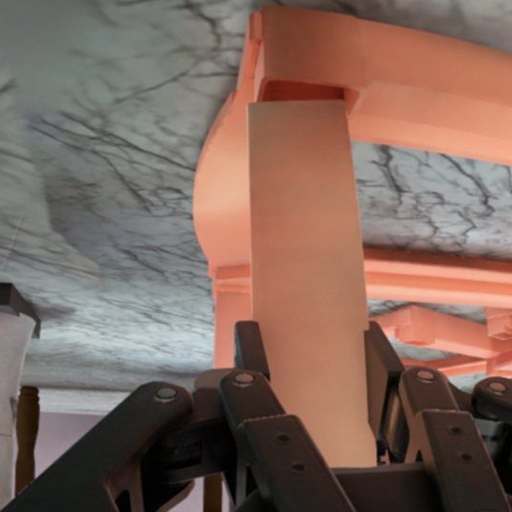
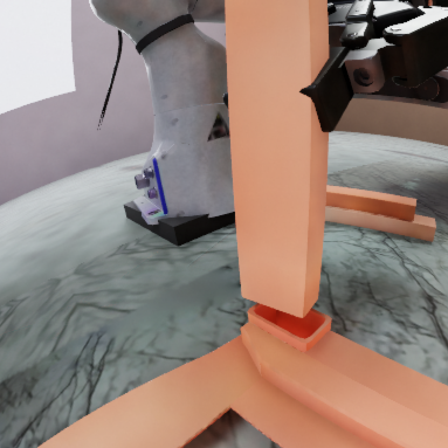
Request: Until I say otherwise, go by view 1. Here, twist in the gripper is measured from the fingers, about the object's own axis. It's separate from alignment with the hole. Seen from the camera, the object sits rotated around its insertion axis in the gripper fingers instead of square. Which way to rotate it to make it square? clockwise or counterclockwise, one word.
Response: clockwise
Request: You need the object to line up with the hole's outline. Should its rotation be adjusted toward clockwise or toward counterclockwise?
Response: It should be adjusted toward clockwise.
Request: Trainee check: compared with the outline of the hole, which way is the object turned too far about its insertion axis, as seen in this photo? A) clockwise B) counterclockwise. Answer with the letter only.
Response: B
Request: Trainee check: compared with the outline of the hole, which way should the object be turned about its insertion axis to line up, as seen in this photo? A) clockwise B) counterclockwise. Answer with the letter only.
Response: A
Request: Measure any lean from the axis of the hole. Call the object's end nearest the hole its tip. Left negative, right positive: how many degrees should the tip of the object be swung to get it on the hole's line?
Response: 1.7°
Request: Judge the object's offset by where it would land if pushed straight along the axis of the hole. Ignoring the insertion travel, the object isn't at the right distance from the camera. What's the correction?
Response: Move it farther from the camera.
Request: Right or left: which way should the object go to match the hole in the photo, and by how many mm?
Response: Right, 5.6 mm
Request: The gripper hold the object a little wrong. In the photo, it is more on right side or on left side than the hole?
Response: Left side
